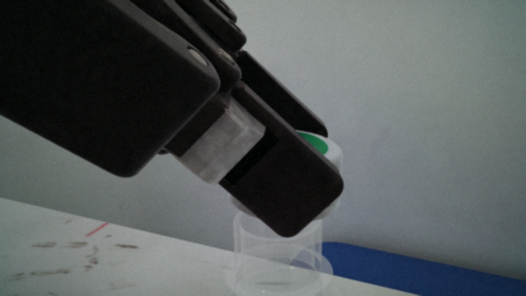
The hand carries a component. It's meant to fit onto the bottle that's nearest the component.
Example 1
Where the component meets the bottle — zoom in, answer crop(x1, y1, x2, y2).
crop(150, 90, 350, 290)
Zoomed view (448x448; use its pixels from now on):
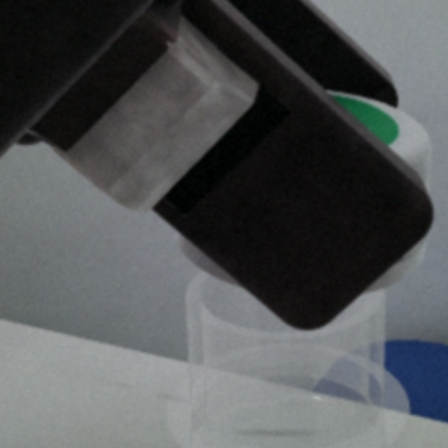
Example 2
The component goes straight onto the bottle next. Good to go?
Not yet. Tilt the component's back end 5° to the left, pivoting on its leading end. Shift the component 0.0020 m to the left and 0.0062 m nearer to the camera. Then guide it straight on.
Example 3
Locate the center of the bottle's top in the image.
[285, 289]
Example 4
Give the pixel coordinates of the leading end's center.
[299, 239]
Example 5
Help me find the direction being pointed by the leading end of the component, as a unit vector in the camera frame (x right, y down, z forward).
[-0.06, 0.93, 0.35]
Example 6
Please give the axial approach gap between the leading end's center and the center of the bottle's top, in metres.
0.0042
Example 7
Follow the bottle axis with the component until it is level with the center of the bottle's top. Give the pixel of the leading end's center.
[300, 268]
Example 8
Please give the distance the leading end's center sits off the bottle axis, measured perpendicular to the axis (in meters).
0.0065
